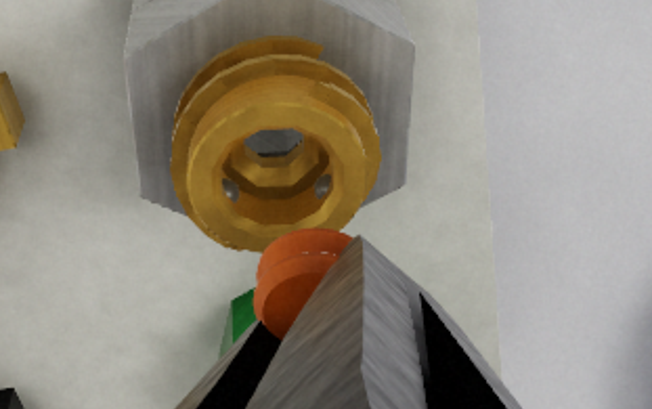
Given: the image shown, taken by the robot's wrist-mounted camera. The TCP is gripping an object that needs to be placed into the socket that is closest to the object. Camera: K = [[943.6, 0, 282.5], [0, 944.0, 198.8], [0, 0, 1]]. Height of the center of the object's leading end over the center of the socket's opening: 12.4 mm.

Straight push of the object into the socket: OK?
Not yet. Swing the object's tail end 7 degrees to the right, pivoting on its leading end. Move the object 3.0 mm to the left and 2.6 mm nearer to the camera. Then guide it straight in.
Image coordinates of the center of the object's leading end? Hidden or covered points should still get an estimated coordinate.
[317, 268]
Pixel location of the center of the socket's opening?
[277, 183]
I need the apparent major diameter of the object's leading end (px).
119
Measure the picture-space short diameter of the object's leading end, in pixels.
93
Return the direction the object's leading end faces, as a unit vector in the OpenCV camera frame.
[0.05, -0.56, 0.82]
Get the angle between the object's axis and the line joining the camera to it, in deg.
38
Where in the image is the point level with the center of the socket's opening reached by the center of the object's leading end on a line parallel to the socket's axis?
[306, 199]
